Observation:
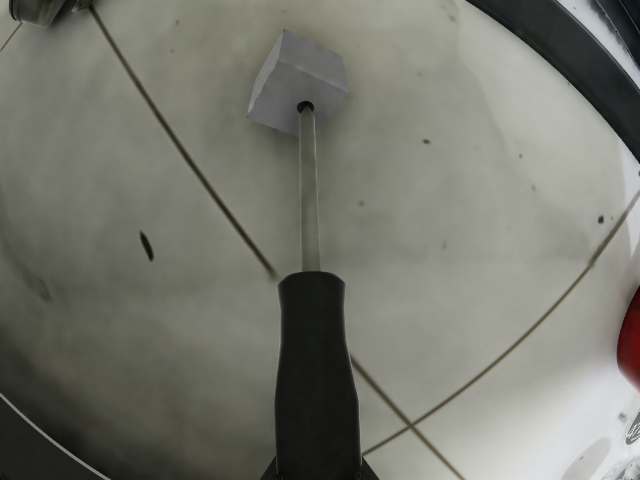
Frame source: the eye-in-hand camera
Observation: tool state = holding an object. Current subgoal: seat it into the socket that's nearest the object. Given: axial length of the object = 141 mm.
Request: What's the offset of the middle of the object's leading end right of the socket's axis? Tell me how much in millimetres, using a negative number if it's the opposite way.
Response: +0.4
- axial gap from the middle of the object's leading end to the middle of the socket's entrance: 1.8 mm
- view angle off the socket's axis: 38 degrees

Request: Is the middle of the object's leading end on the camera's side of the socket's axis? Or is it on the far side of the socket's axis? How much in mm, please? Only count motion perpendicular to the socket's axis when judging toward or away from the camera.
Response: camera's side, 1.9 mm

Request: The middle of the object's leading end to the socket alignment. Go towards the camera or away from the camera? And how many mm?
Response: away, 1.9 mm
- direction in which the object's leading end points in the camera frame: [-0.04, -0.91, 0.41]

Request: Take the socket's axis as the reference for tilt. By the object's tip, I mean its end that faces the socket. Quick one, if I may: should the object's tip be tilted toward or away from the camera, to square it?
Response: Away

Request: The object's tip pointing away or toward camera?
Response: toward

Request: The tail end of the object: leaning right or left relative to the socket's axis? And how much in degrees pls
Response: right, 1 degree

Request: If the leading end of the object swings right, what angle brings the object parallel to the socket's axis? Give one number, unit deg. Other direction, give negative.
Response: +1
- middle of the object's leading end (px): (306, 106)
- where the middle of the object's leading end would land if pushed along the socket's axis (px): (306, 103)
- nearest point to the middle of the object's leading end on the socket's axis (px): (305, 110)
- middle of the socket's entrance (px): (305, 107)
